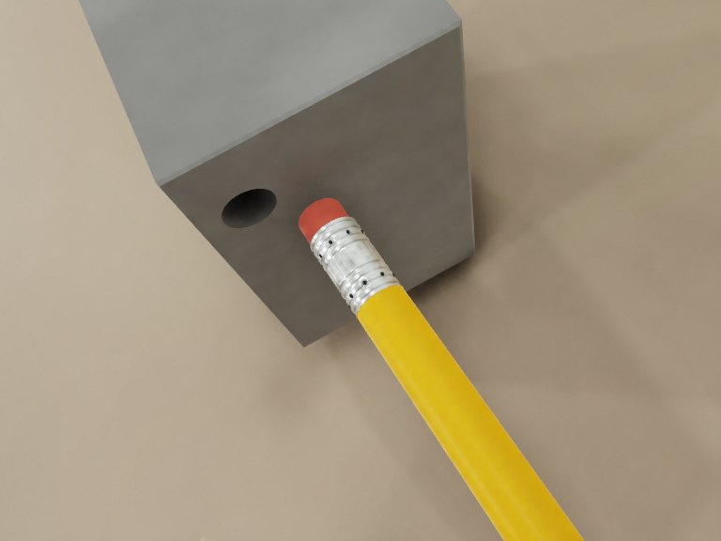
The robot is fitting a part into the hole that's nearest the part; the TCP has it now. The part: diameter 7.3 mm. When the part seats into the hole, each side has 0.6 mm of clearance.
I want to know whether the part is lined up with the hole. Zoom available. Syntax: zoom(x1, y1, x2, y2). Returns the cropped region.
zoom(160, 40, 480, 360)
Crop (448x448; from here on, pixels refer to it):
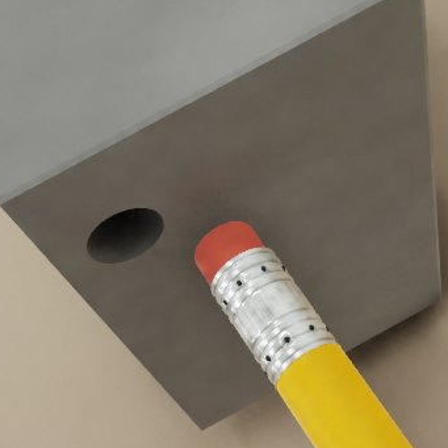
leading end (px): (220, 241)
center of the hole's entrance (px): (125, 236)
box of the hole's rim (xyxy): [86, 208, 163, 263]
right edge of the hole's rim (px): (162, 217)
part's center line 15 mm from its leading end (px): (298, 355)
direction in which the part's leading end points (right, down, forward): [-0.51, -0.74, 0.43]
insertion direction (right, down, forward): [-0.44, -0.78, 0.43]
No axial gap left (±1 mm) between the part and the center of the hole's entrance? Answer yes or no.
no
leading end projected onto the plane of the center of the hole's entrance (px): (195, 196)
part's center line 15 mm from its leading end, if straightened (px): (287, 361)
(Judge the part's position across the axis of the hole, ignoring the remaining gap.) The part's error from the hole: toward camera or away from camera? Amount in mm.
Toward camera, 0.7 mm.
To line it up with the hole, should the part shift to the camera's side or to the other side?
the other side
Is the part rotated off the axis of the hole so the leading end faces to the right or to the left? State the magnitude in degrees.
5° left
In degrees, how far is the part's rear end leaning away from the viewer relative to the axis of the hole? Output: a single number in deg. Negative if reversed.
0
